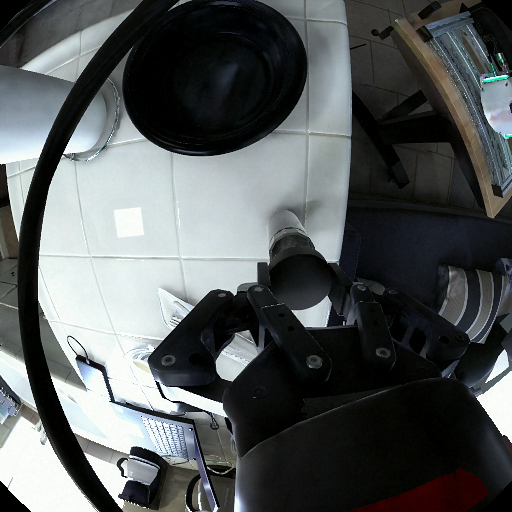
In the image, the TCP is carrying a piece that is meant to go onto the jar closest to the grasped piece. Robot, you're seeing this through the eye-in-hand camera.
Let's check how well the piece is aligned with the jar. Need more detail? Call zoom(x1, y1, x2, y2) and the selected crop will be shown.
zoom(220, 200, 350, 330)
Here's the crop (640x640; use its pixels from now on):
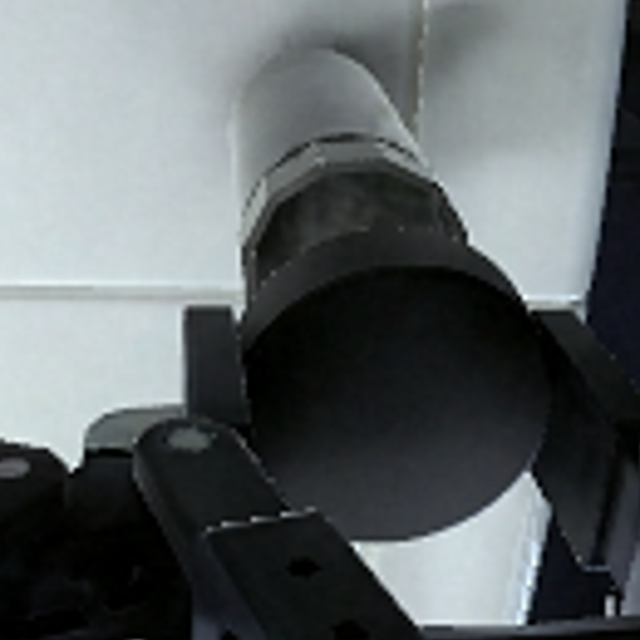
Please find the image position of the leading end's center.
(381, 368)
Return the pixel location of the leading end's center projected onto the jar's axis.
(385, 358)
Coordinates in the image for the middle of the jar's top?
(356, 268)
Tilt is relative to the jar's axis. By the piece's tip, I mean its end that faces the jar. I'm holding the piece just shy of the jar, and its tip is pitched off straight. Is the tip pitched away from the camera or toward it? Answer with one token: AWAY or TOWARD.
TOWARD
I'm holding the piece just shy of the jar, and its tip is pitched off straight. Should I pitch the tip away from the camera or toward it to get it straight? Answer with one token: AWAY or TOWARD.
AWAY
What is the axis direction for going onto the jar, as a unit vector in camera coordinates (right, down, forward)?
[0.02, -0.39, 0.92]
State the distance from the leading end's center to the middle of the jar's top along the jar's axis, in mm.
33.1 mm
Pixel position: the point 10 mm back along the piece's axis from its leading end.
(392, 407)
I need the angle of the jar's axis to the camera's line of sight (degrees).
24°
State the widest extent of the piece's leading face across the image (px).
311 px
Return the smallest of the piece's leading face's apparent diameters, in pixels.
263 px
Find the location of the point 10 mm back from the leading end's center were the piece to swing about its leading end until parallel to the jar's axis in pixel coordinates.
(391, 403)
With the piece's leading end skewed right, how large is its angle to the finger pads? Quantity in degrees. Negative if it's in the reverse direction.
0
